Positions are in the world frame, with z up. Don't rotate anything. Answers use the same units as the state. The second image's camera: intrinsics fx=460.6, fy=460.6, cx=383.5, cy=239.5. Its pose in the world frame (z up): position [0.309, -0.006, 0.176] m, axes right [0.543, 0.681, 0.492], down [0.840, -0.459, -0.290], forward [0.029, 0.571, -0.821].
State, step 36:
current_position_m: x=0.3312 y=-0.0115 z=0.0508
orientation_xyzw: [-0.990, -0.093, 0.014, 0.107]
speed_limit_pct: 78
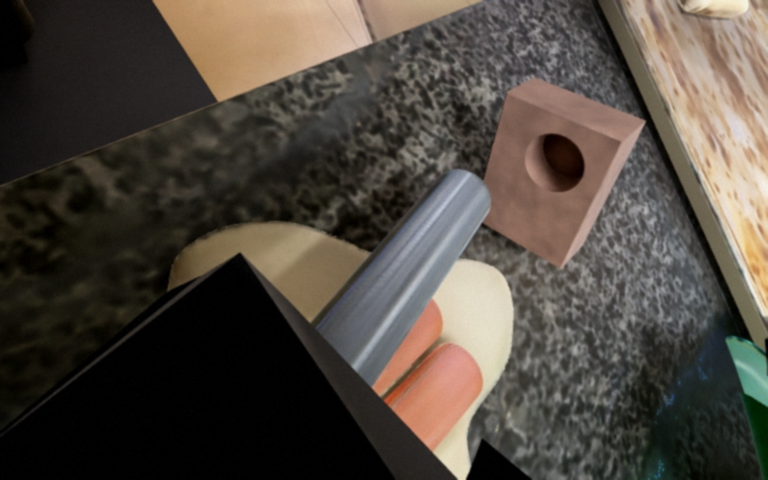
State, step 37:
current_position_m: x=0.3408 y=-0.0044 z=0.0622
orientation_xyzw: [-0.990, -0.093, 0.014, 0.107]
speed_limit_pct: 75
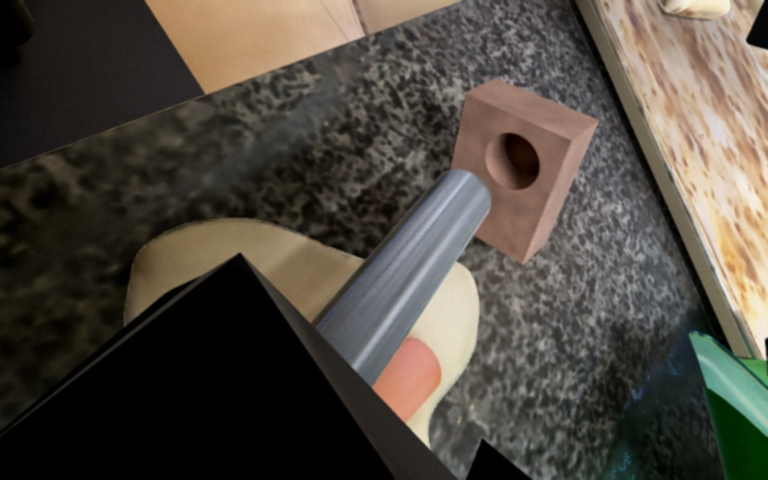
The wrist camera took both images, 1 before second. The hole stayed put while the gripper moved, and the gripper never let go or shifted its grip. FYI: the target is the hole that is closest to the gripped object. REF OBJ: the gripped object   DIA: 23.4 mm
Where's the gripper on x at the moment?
0.3408 m

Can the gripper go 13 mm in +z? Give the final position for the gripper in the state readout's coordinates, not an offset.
x=0.3408 y=-0.0044 z=0.0752

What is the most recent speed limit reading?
75%
